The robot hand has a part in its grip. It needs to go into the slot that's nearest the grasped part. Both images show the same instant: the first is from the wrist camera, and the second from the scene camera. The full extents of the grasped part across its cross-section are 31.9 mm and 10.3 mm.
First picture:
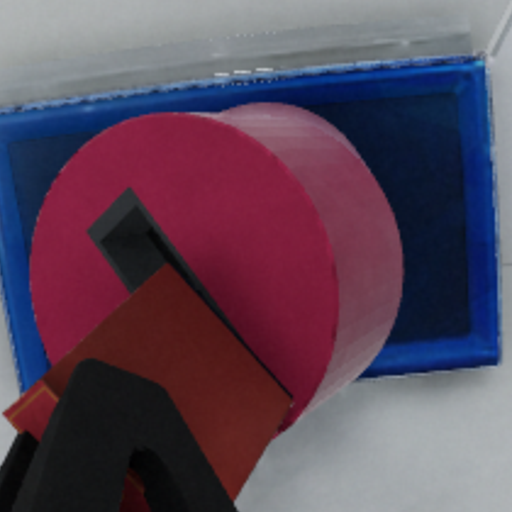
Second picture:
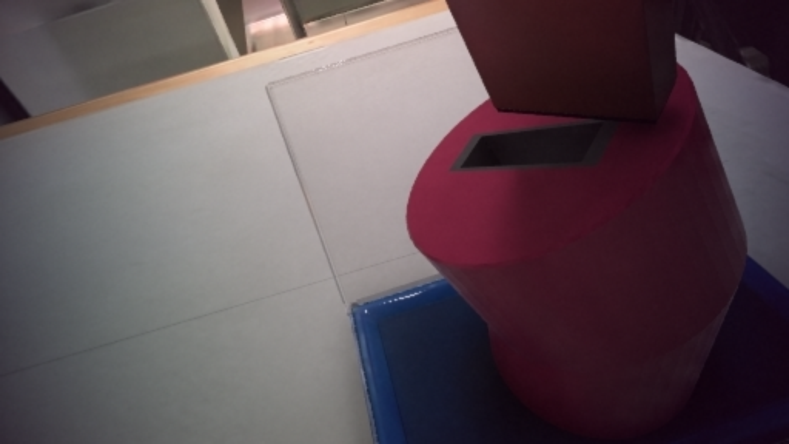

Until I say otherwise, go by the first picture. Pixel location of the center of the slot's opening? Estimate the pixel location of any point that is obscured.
(168, 292)

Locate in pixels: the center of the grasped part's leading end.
(214, 344)

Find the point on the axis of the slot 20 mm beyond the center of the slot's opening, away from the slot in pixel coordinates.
(107, 311)

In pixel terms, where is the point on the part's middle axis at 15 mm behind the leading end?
(180, 385)

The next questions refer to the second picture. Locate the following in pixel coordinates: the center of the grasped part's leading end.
(577, 99)

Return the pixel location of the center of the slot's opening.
(524, 147)

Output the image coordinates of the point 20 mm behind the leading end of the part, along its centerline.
(553, 11)

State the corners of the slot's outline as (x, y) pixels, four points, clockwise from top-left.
(481, 136), (604, 121), (581, 162), (459, 168)

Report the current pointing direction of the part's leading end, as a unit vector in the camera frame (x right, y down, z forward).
[0.48, 0.54, 0.69]

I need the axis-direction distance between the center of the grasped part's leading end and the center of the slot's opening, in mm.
6.7 mm

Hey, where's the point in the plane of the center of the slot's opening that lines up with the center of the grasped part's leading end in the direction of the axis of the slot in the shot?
(591, 124)

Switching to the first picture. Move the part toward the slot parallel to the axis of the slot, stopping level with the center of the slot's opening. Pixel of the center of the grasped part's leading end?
(231, 336)

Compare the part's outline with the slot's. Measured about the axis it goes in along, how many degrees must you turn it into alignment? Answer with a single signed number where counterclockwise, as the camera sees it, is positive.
+2 degrees

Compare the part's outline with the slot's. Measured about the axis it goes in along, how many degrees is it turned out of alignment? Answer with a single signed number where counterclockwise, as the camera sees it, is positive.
-2 degrees

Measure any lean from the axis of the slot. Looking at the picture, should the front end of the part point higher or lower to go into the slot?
lower

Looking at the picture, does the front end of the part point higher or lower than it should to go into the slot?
higher

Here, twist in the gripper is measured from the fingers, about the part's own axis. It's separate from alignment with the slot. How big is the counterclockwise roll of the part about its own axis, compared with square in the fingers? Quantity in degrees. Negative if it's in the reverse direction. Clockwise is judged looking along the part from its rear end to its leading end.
0

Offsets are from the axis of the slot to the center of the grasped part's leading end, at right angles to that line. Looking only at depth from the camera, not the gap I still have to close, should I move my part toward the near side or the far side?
Toward the far side.

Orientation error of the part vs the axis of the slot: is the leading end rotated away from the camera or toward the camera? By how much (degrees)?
0 degrees

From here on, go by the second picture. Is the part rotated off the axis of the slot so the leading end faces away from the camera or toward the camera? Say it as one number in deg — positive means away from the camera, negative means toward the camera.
13

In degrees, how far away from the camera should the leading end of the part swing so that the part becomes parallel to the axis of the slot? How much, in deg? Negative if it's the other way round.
-13
